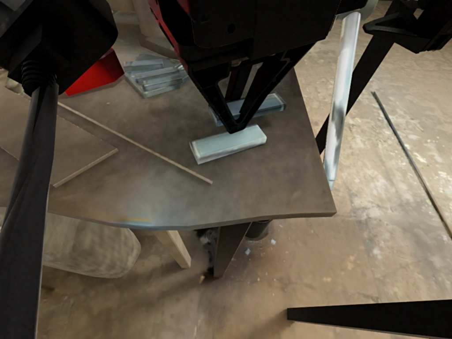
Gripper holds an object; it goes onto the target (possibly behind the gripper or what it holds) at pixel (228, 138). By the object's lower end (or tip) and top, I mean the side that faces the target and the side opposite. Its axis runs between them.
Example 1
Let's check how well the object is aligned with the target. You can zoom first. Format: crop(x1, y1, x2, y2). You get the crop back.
crop(130, 10, 320, 200)
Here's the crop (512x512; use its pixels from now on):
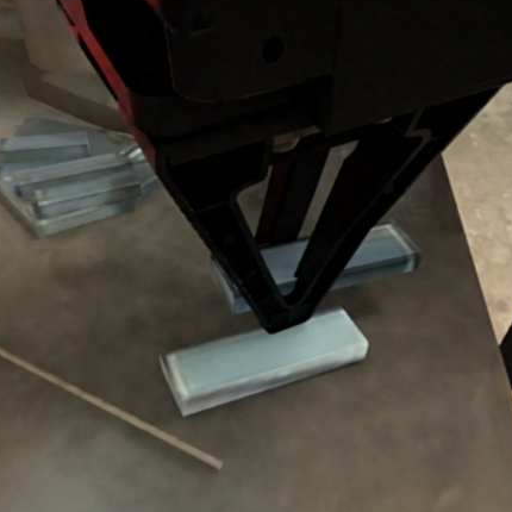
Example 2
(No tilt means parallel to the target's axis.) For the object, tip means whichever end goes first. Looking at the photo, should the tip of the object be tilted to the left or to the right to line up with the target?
To the right.
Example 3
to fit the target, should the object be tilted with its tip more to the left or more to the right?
right
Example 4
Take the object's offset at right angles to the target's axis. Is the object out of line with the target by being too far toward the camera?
No
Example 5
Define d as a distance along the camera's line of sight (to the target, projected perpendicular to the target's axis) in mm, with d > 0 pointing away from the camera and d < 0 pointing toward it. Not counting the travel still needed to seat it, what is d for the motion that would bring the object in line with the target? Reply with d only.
-24.4
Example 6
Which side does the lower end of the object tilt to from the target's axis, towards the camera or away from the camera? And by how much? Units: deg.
1.0° away
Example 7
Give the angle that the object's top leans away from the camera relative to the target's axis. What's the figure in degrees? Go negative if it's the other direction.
-1.0
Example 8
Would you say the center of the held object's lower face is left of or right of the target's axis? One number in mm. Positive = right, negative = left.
12.2
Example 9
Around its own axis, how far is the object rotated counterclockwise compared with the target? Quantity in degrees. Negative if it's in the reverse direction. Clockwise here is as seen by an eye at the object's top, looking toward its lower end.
1.1
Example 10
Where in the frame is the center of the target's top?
(265, 347)
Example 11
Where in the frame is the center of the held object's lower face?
(315, 271)
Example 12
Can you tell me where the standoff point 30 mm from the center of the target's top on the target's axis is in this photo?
(271, 260)
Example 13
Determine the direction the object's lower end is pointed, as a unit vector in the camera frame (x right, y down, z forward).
[-0.11, 0.56, 0.82]
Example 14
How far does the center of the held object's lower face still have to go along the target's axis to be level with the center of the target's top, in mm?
9.8 mm
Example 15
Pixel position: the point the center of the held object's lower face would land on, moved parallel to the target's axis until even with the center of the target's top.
(311, 296)
